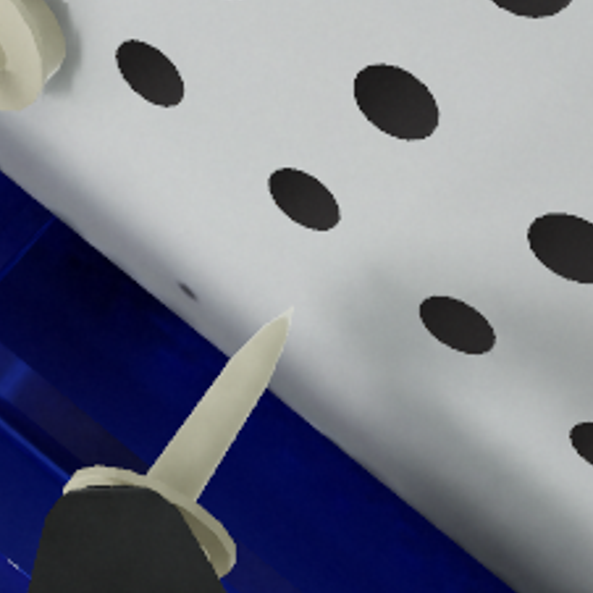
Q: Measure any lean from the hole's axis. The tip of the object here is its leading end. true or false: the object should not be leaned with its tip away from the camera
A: true

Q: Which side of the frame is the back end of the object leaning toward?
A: Right

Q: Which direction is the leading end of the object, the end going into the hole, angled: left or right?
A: left

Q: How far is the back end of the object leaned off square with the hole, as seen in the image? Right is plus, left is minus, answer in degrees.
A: 2°

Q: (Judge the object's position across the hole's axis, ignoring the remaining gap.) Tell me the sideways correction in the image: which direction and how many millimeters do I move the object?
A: Left, 7 mm
